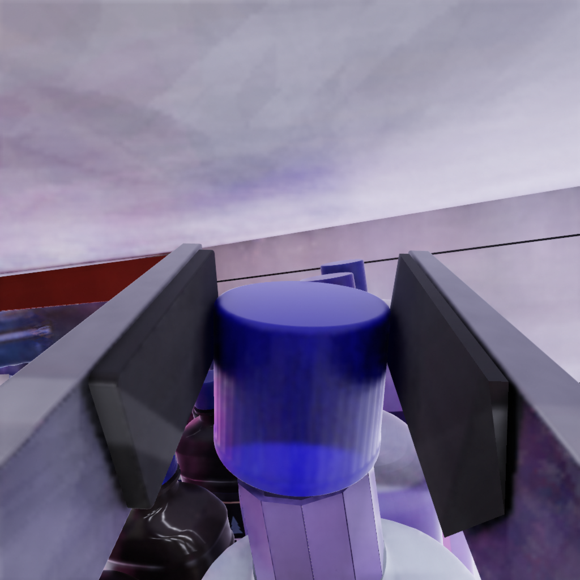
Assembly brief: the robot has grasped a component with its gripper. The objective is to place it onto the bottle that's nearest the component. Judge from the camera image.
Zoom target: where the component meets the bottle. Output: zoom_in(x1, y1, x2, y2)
zoom_in(170, 280, 470, 580)
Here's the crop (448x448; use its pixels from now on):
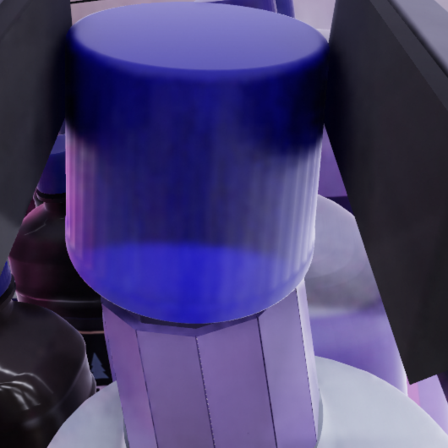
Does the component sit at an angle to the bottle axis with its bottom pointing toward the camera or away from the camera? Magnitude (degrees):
away, 6.4°
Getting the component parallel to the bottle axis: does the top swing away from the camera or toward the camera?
away
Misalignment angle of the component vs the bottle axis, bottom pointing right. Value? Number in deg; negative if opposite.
-10.1
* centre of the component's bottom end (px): x=189, y=223
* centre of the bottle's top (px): x=196, y=257
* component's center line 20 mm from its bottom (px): x=193, y=109
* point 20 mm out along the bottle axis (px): x=178, y=143
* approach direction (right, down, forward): [0.15, 0.98, 0.14]
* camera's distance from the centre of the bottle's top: 9.2 cm
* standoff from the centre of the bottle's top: 6.2 mm
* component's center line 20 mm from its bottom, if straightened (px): x=169, y=106
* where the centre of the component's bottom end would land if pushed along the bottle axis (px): x=194, y=258
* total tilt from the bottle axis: 11.9°
